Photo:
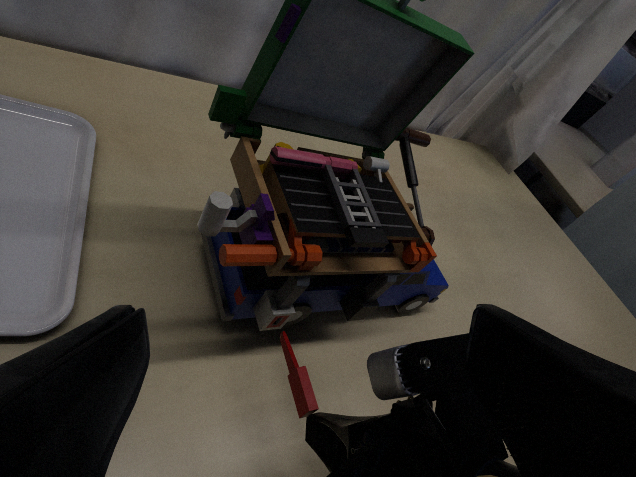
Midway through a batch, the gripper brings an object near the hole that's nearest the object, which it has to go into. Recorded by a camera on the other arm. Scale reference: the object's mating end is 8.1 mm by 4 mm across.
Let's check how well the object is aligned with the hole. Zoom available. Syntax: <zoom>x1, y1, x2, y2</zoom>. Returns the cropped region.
<zoom>230, 280, 330, 380</zoom>
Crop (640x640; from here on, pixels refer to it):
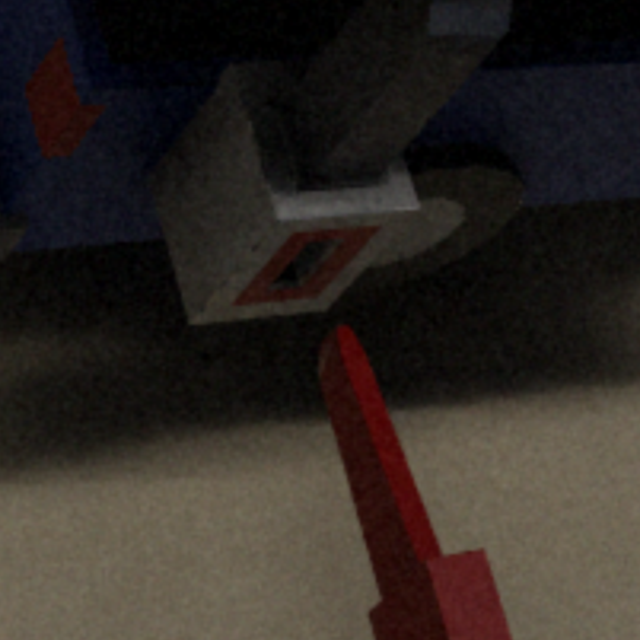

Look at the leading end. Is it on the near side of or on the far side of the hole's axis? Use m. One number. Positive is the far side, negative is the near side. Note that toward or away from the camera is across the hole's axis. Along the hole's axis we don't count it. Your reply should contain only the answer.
0.009

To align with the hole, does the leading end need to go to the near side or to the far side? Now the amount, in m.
Near side, 0.009 m

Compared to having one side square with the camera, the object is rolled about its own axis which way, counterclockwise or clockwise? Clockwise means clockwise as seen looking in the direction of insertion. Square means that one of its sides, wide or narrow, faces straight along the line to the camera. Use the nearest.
Clockwise
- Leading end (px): (333, 334)
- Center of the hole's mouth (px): (305, 265)
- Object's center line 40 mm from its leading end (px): (415, 617)
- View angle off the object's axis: 70°
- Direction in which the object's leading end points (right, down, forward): [-0.31, -0.80, 0.51]

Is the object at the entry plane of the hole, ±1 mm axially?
No
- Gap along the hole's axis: 0.007 m
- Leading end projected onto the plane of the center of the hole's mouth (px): (319, 286)
